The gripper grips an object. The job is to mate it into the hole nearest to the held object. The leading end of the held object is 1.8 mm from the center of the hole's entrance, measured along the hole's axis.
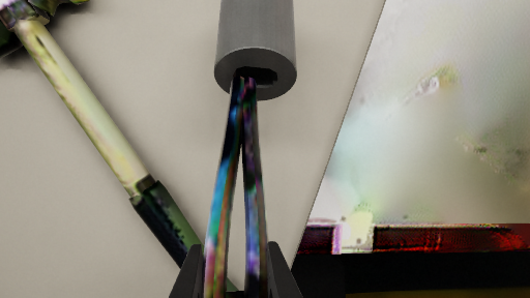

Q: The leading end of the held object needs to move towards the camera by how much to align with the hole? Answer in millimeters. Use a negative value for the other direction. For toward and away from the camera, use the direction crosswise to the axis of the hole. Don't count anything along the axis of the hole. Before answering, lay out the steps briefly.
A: Leading end at [243, 82], hole at [255, 77]
Gap along the axis ≈ 1.8 mm
Pushed straight in, it lands at [243, 79]
Its miss has a component of 2.2 px away from the camera
Scale that way ≈ 1.37 px/mm
Offset = 2.2 / 1.37 = 1.6 mm
Final answer: 1.6

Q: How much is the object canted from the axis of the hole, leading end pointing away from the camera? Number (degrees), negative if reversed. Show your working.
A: Leading end at [243, 82]
50 mm back along its center line: [239, 188]
If it were straight, that would be at [239, 185]
The difference has a component of 3.7 px away from the camera
At about 0.76 px/mm, that's 3.7 / 0.76 = 4.9 mm
Its back end leans asin(4.9 / 50) = 6° that way, so its leading end points towards the camera
Final answer: -6

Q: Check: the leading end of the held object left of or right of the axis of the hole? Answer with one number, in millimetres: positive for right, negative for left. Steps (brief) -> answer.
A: Leading end at [243, 82], hole at [255, 77]
Gap along the axis ≈ 1.8 mm
Pushed straight in, it lands at [243, 79]
Its miss has a component of 11.6 px left
Scale that way ≈ 2.14 px/mm
Offset = 11.6 / 2.14 = 5.4 mm
Final answer: -5.4

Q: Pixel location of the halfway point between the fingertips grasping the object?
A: [234, 250]

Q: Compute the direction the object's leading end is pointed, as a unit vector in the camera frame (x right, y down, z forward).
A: [0.01, -0.94, 0.33]
